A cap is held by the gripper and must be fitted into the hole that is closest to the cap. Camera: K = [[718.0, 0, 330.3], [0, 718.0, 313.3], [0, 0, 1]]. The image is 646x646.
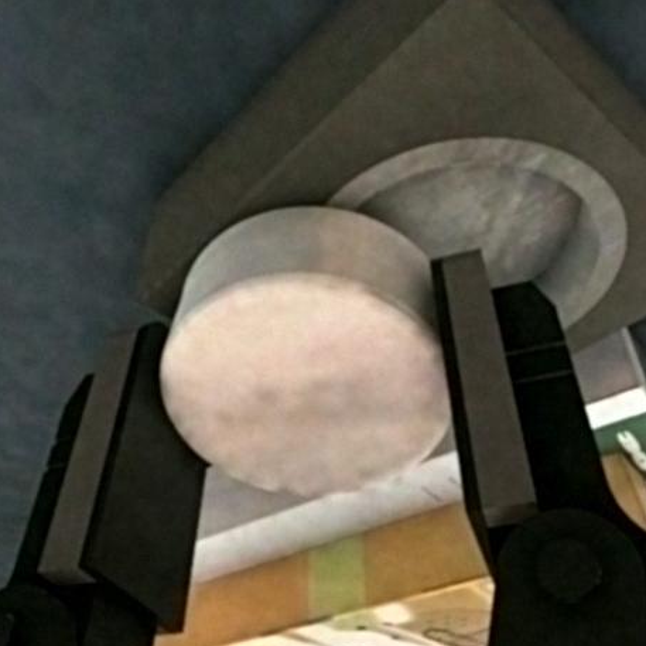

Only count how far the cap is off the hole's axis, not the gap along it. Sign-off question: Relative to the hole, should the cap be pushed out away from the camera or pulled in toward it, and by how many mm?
In toward the camera, 2.2 mm
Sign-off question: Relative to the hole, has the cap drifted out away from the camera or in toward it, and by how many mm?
Out away from the camera, 2.2 mm
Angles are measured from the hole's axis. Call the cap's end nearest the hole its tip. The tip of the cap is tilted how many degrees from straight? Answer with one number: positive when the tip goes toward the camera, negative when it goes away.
-13.6°
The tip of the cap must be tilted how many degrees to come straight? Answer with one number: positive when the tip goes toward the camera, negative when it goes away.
+13.6°
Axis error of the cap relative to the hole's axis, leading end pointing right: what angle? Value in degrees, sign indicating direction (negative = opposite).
2.7
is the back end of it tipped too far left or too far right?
left
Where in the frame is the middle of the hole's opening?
(458,271)
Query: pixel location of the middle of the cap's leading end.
(315,324)
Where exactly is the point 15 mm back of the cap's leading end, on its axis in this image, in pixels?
(307,392)
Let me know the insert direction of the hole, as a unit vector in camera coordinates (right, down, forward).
[-0.02, -0.76, 0.65]
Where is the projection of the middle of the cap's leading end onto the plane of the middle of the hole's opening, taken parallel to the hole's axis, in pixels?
(315,296)
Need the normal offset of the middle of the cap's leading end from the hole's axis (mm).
22.5 mm
